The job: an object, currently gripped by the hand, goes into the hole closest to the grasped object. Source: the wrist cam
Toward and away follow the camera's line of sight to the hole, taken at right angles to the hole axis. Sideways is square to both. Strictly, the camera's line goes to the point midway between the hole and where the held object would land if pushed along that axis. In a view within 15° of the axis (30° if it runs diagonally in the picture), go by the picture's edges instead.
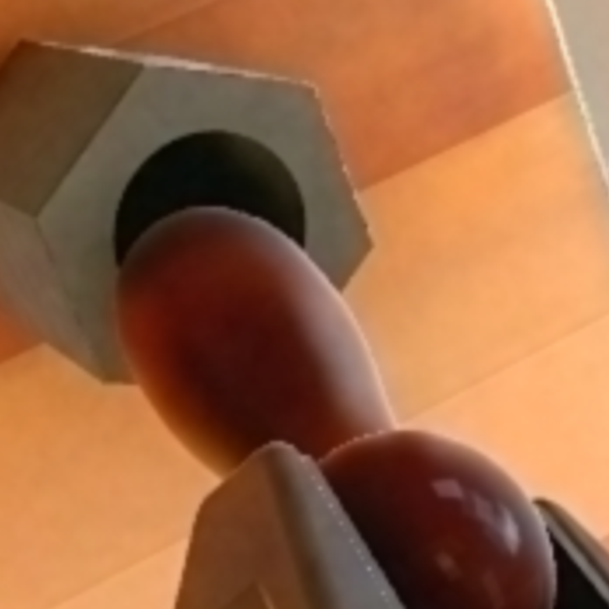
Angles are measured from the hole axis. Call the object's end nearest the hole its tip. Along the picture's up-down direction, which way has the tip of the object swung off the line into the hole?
Upward
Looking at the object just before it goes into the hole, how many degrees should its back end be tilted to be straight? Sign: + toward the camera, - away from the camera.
-4°
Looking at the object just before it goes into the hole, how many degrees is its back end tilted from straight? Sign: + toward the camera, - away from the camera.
+4°
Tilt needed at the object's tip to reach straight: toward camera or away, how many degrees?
Toward, 4°
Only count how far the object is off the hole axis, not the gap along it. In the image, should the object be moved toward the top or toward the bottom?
Top
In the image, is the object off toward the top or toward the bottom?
Bottom
